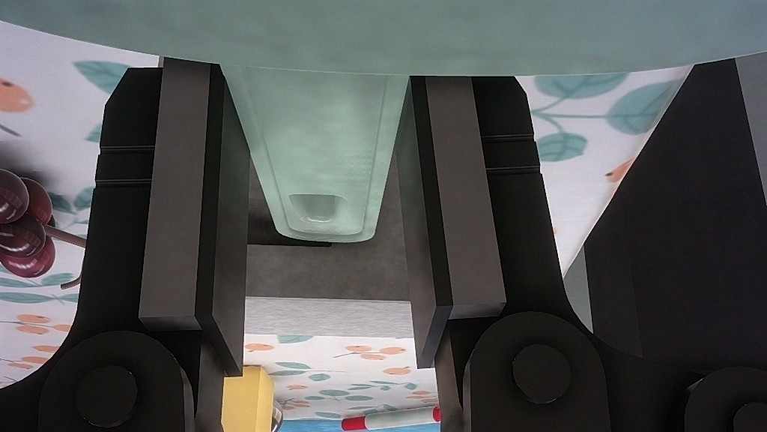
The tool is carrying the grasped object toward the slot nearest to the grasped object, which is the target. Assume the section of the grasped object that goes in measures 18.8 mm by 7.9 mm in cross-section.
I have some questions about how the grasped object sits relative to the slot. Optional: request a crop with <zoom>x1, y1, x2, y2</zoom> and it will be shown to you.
<zoom>130, 0, 520, 390</zoom>
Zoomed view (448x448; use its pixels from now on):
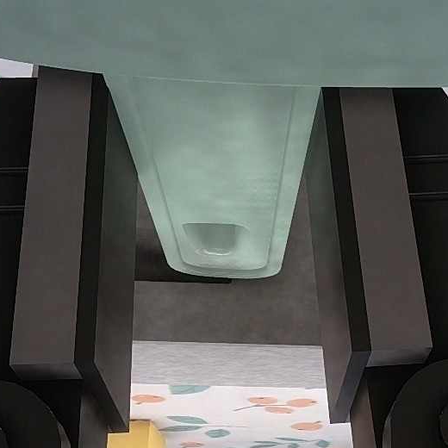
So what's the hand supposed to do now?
Swing the grasped object's rear end 7.5° to the far side, pivoting on its leading end. Move the grasped object 9.2 mm left and 1.2 mm to the far side. Then slide it straight in.
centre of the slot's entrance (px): x=172, y=255
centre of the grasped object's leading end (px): x=225, y=256
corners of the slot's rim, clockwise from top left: x=113, y=226, x=233, y=231, x=231, y=284, x=108, y=280
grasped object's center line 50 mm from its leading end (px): x=230, y=145
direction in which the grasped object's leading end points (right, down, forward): [-0.08, 0.27, 0.96]
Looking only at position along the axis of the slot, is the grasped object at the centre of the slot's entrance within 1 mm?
yes
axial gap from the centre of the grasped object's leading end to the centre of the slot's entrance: 0.5 mm
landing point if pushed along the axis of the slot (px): x=225, y=257
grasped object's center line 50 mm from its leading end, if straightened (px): x=226, y=96
